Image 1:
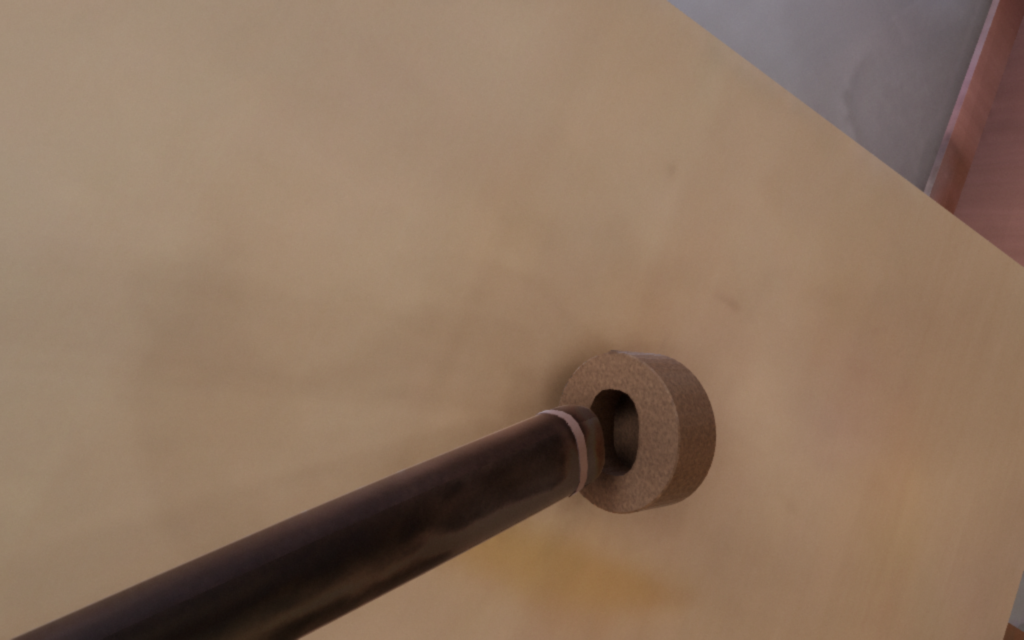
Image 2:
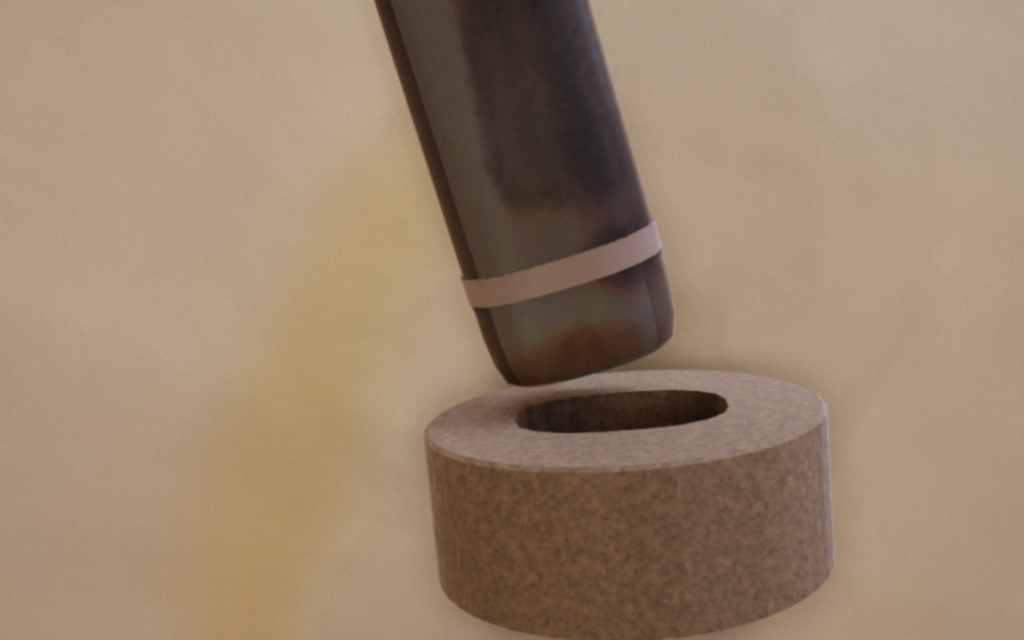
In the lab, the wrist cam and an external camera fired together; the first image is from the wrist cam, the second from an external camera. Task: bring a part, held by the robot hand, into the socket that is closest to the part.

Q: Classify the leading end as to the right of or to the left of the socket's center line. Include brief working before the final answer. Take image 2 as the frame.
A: Leading end at (590, 357), socket at (620, 410)
Gap along the axis ≈ 7.2 mm
Pushed straight in, it lands at (594, 400)
Its miss has a component of 25.4 px to the left
Scale that way ≈ 6.3 px/mm
Offset = 25.4 / 6.3 = 4.0 mm
Answer: Left

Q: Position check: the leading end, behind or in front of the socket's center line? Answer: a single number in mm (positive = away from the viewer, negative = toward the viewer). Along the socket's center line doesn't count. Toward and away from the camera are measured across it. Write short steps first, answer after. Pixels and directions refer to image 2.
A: Image 2: leading end at (590, 357), socket at (620, 410)
Image 1: leading end at (583, 440), socket at (612, 432)
Let g be the gap along the axis, d the offset away from image 2's camera, and s the offset to the right in image 2
s ≈ -4.0 mm
In image 2 it looks 8.9 mm out along the axis: 0.97 g + 0.23 d = 8.9
In image 1 it looks 11.3 mm out along the axis: 0.65 g + 0.75 d - 0.15 s = 11.3
Solving: g = 7.3 mm, d = 7.9 mm
Answer: 7.9

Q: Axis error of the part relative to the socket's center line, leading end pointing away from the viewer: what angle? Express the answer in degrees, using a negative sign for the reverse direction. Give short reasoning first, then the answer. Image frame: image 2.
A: If it were straight, the part would be seen about 80° from end-on
It's seen about 73° from end-on
Its tail end leans 80 - 73 = 7° toward the viewer, so its leading end points away from the viewer
Answer: 7

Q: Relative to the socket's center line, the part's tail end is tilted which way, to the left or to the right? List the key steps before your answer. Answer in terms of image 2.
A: Leading end at (590, 357)
50 mm back along its center line: (497, 53)
If it were straight, that would be at (564, 42)
The difference has a component of 66.2 px to the left
At about 6.51 px/mm, that's 66.2 / 6.51 = 10.2 mm
Its tail end leans asin(10.2 / 50) = 12° that way, so its leading end points to the right
Answer: Left
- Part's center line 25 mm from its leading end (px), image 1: (543, 460)
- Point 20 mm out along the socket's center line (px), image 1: (577, 435)
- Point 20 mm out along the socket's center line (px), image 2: (610, 282)
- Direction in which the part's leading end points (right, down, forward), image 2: [0.30, 0.93, 0.23]
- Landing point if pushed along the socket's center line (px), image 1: (596, 439)
